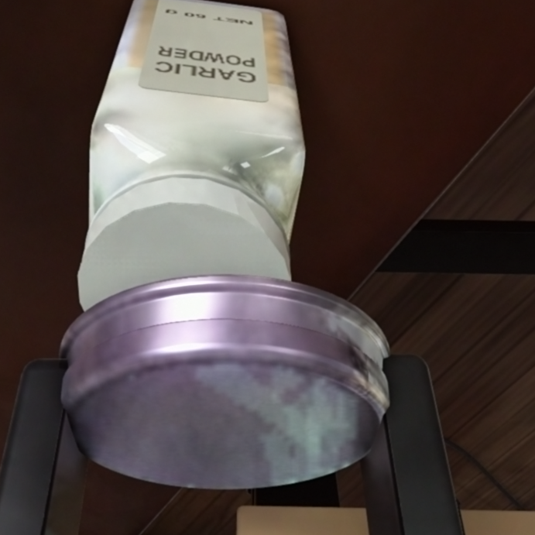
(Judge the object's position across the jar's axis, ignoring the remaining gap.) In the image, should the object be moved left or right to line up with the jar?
Left
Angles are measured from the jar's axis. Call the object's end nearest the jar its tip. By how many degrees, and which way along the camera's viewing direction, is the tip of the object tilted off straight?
18° toward the camera
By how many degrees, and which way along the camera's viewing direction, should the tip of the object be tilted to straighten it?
18° away from the camera
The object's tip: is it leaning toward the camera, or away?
toward
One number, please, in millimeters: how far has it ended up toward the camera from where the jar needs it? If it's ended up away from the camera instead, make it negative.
+14 mm
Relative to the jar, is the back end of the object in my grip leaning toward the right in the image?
Yes
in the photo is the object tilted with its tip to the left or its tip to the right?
left
